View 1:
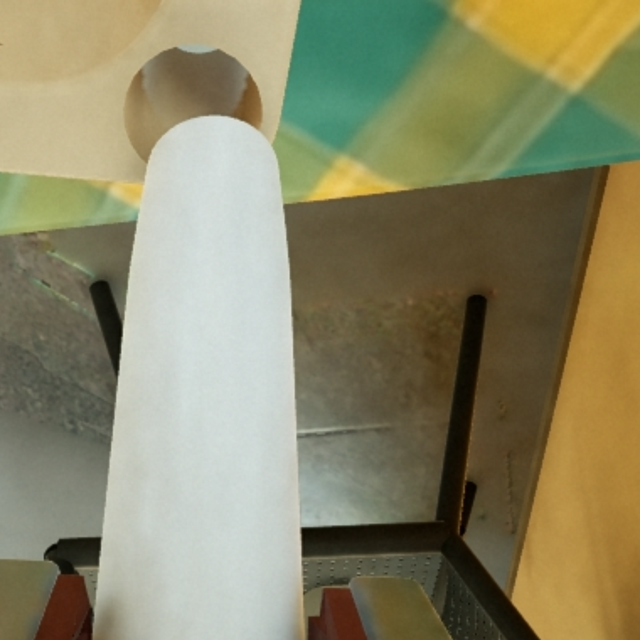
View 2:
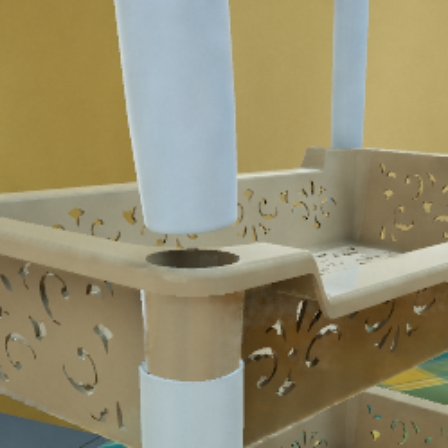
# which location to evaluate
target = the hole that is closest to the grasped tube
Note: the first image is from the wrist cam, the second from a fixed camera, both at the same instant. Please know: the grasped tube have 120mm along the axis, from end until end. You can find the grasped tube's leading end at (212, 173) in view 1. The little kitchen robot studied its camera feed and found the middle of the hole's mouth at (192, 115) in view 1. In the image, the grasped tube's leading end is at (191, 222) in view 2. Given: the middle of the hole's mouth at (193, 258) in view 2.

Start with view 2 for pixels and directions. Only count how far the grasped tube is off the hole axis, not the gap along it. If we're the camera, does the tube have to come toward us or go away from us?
away from us
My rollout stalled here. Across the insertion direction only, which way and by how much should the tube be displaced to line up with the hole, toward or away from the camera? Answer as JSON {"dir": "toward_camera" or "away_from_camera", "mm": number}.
{"dir": "away_from_camera", "mm": 4}
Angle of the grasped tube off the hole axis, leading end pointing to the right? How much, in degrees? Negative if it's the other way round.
4
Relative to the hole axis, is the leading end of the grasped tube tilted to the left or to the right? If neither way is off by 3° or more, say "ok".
right
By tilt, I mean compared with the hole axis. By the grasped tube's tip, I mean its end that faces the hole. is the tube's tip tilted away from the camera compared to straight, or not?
yes
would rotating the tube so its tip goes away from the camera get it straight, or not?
no
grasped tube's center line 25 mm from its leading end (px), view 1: (207, 332)
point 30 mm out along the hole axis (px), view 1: (181, 270)
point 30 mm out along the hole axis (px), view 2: (191, 82)
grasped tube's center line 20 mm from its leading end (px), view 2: (181, 102)
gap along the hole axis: 0.007 m
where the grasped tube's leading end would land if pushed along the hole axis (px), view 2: (192, 263)
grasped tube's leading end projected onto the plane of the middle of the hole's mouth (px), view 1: (213, 141)
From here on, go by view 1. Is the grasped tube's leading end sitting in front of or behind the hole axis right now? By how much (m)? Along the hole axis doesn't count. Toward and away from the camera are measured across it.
0.003 m behind
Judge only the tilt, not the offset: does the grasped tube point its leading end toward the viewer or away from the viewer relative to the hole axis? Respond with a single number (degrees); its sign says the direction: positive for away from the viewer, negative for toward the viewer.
-7
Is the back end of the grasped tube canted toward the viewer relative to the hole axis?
no
